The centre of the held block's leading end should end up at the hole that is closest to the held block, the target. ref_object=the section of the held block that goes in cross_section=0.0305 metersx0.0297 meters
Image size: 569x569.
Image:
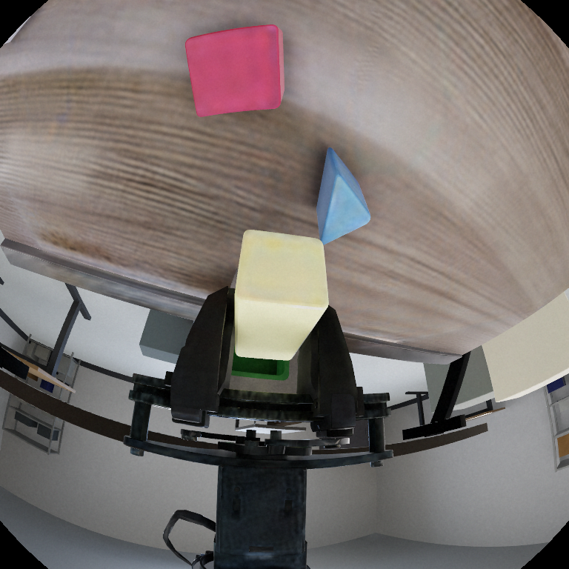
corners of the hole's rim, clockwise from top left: [233, 318], [285, 324], [284, 375], [226, 369]
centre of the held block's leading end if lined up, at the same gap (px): [261, 330]
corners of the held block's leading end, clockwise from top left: [239, 304], [292, 309], [292, 361], [234, 356]

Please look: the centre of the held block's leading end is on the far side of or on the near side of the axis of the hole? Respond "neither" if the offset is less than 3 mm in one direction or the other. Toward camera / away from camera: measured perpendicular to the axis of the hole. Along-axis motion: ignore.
neither
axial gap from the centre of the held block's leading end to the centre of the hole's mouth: 21.6 mm
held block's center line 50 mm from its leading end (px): [279, 281]
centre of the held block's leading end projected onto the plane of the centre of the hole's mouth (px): [260, 347]

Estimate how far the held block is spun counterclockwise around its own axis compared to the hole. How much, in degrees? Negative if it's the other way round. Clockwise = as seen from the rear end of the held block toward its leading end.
1
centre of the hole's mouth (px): [257, 346]

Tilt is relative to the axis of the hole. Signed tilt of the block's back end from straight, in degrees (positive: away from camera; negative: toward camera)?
-4°

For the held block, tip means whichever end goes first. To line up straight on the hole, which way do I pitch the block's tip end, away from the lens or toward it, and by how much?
Toward the lens, 4°
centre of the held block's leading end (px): [265, 332]
